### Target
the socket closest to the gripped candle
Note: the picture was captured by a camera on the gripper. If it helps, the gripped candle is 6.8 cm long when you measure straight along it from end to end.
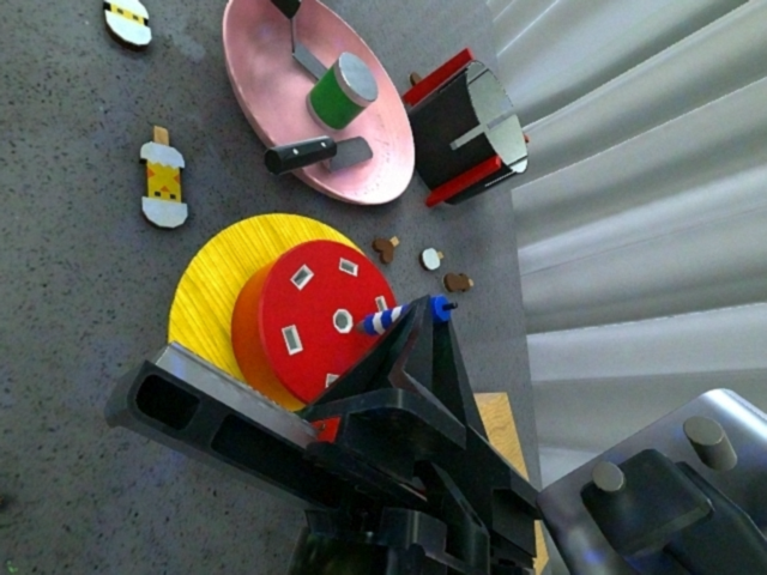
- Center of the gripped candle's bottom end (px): [358, 328]
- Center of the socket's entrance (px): [343, 321]
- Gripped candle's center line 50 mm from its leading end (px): [425, 312]
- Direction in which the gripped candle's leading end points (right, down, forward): [-0.70, 0.24, 0.68]
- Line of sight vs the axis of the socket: 39 deg
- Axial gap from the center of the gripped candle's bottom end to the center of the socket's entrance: 8.7 mm
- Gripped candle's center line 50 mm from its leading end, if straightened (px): [424, 311]

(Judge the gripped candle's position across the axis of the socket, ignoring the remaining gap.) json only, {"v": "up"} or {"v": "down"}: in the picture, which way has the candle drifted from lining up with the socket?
{"v": "down"}

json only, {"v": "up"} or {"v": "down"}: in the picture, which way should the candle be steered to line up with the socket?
{"v": "up"}

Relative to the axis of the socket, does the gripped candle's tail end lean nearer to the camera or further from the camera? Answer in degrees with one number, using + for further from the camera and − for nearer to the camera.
0

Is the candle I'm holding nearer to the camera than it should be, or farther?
It's farther than it should be.
